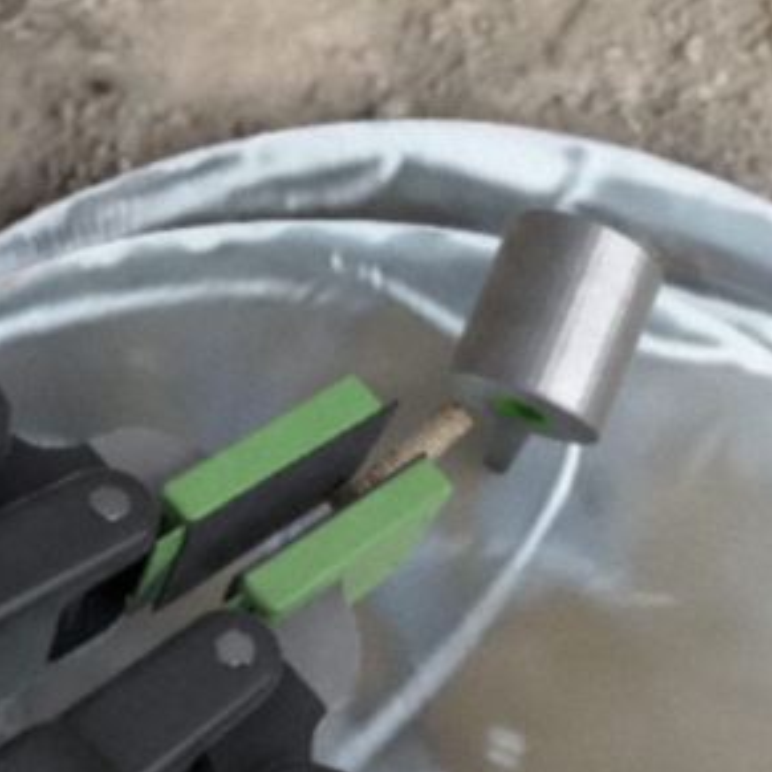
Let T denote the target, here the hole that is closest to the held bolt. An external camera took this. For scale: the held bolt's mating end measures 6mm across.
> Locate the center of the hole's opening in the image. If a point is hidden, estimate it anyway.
[521, 410]
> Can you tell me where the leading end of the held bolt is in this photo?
[462, 412]
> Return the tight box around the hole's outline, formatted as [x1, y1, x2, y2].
[495, 398, 547, 422]
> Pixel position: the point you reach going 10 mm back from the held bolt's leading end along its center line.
[414, 454]
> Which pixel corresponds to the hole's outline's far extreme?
[518, 415]
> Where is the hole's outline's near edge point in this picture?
[524, 404]
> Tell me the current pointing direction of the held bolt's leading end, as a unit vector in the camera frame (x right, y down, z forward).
[0.74, -0.66, 0.12]
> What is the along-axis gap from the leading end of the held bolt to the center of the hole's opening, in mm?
2.9 mm
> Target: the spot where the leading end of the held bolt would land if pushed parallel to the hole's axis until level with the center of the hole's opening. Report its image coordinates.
[469, 395]
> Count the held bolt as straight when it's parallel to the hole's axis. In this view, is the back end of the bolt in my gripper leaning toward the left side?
Yes
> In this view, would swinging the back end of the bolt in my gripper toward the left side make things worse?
Yes
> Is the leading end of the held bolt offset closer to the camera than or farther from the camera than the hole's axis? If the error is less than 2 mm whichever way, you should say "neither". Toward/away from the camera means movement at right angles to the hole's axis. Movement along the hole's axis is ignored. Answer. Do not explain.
farther
